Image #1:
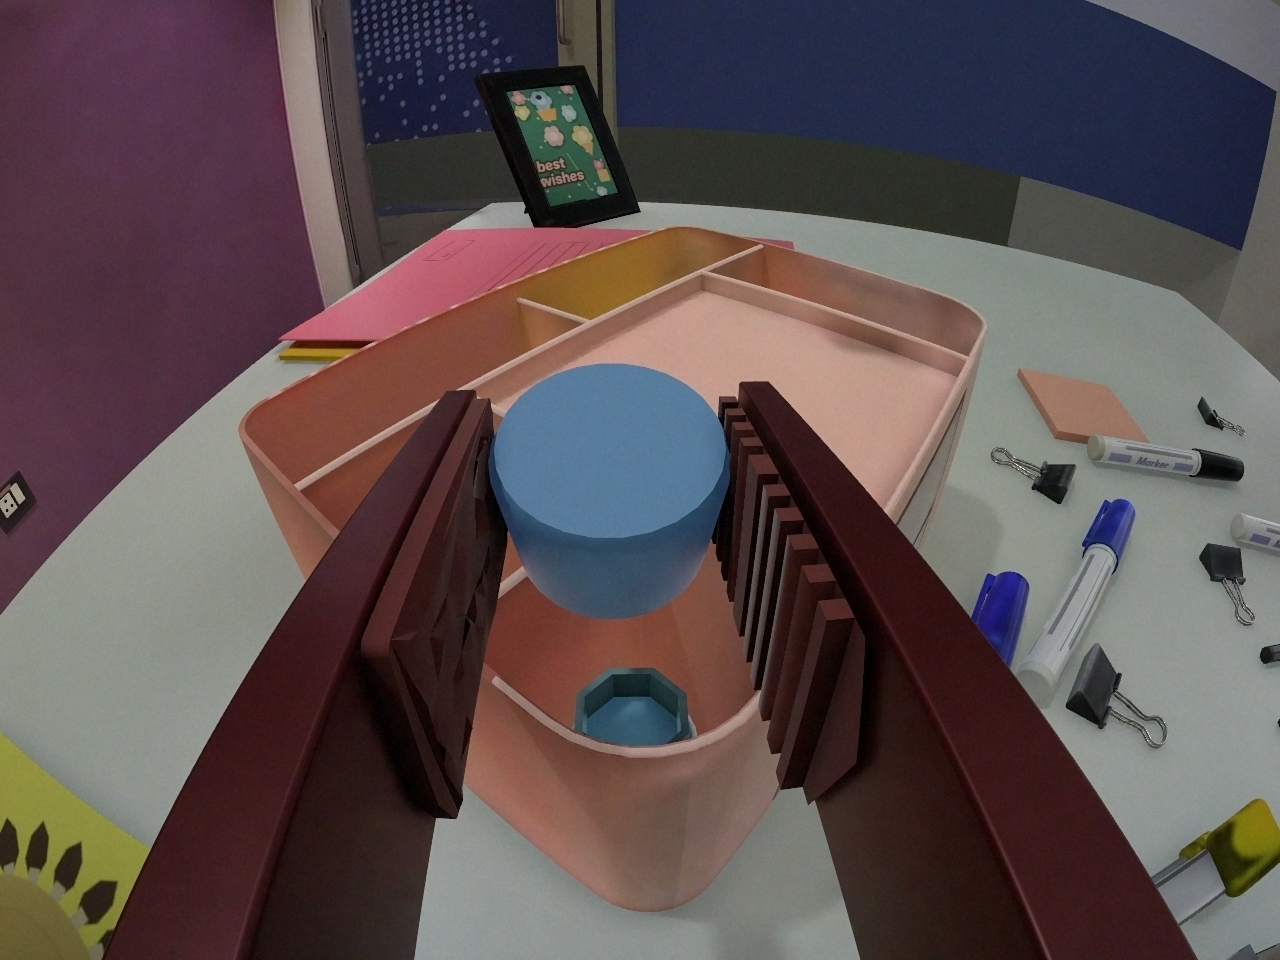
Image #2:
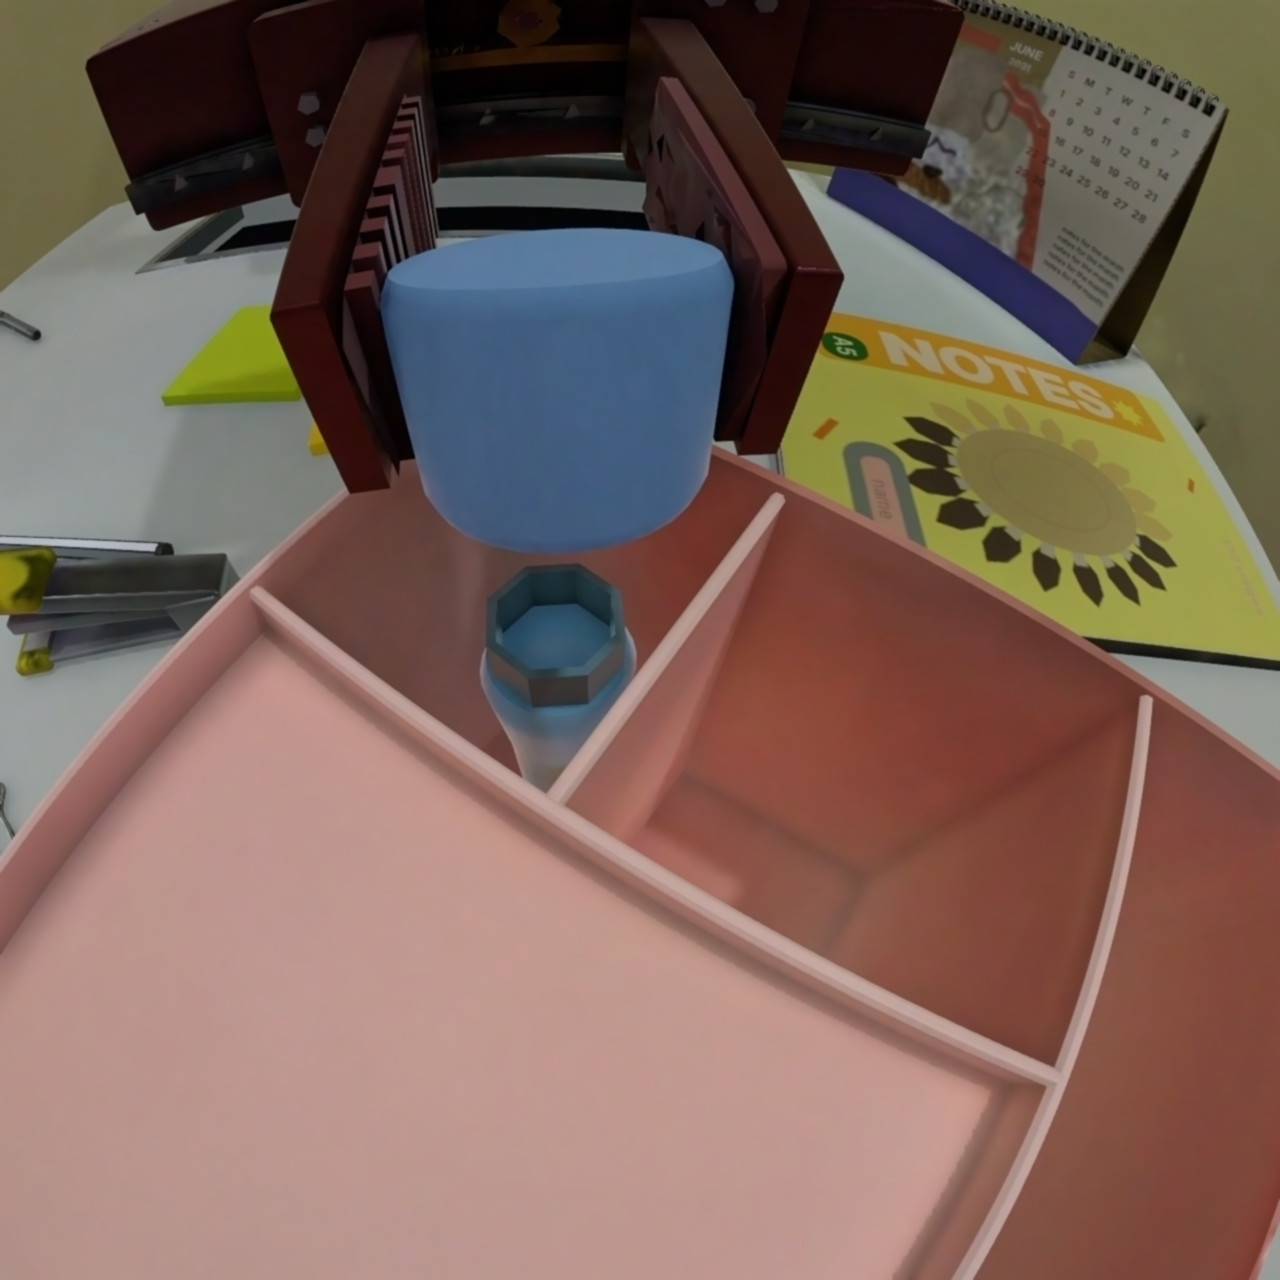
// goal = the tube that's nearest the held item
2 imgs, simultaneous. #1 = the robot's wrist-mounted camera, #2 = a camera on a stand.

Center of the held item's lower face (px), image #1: (612, 540)
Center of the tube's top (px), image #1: (631, 713)
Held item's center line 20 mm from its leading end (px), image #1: (609, 445)
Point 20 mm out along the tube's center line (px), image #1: (629, 647)
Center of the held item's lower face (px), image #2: (566, 477)
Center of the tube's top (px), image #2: (554, 617)
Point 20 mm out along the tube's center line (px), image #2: (547, 518)
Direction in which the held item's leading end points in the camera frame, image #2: [-0.01, 0.72, 0.69]
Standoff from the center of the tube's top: 0.0339 m
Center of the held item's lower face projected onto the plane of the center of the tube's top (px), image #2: (572, 666)
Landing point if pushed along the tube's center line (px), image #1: (619, 674)
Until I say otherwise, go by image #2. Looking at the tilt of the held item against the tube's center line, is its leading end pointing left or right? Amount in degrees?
Right, 1°
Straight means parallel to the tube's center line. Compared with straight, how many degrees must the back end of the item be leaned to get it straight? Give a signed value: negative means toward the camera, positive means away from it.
-13°
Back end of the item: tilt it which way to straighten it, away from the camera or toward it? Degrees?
Toward the camera, 13°
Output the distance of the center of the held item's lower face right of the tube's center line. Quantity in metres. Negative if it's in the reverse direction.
0.0021
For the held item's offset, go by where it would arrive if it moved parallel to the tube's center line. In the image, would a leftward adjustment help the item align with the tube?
Yes
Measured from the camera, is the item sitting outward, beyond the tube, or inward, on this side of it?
Inward
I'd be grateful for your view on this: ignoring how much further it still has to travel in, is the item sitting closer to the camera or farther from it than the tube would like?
closer
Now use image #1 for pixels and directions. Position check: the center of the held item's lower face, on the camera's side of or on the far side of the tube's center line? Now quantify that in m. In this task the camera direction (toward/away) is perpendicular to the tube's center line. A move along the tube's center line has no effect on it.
Far side, 0.0082 m
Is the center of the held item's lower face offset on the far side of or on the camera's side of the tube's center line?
Far side
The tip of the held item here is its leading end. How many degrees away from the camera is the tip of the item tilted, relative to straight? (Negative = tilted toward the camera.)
13°
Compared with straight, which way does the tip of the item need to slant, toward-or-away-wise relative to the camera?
Toward the camera
